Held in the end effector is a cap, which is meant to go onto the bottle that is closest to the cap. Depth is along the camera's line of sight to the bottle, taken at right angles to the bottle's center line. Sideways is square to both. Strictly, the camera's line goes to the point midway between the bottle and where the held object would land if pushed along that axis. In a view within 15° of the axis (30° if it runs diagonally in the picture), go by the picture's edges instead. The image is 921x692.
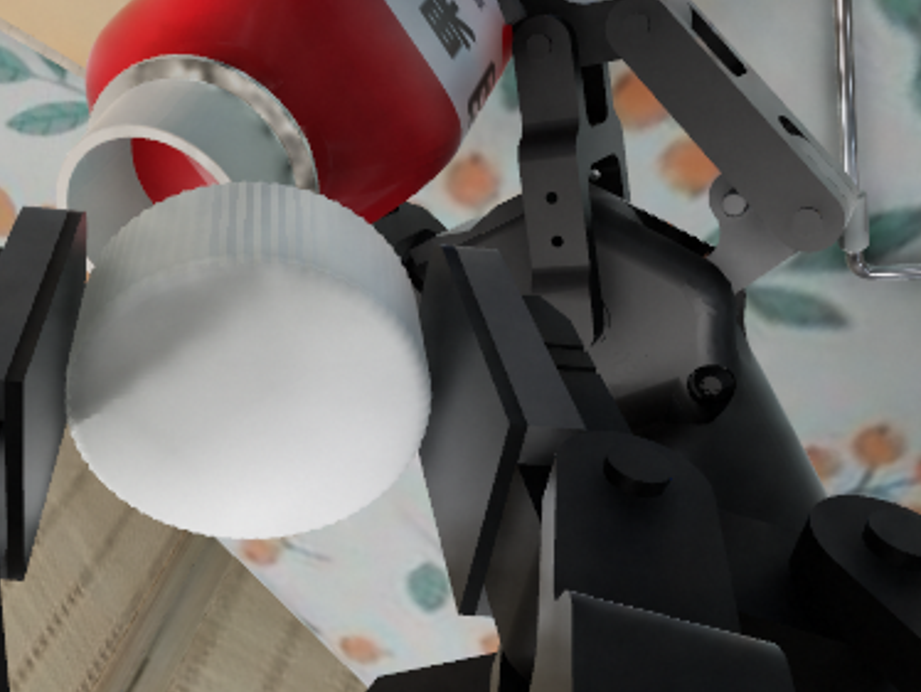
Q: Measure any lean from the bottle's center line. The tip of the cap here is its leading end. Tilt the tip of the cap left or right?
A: Right

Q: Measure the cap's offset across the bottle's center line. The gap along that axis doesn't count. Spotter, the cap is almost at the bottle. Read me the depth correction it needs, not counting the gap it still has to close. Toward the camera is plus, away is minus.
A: -18 mm

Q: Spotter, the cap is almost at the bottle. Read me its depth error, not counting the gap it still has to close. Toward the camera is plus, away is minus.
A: +18 mm

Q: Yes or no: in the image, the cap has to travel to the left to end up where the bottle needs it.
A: Yes

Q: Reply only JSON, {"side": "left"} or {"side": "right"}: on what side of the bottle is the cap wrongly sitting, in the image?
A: {"side": "right"}

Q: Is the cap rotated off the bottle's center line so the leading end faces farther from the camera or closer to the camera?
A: Farther

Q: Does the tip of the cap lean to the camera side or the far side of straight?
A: It leans to the far side, by 12°.

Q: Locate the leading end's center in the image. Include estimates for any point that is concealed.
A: (249, 327)

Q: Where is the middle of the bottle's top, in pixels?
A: (152, 227)

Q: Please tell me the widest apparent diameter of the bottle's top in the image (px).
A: 224

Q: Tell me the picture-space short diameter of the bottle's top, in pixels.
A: 168

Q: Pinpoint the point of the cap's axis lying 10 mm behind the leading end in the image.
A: (247, 379)

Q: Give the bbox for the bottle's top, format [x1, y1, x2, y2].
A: [55, 125, 255, 319]

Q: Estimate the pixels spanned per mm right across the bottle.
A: 6.7

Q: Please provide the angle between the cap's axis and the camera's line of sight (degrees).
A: 36

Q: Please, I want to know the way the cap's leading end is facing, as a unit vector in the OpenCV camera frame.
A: [0.01, -0.57, 0.82]

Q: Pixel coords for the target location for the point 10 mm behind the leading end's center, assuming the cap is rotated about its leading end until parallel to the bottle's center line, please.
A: (217, 376)

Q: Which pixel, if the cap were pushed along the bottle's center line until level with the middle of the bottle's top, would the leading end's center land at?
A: (311, 229)
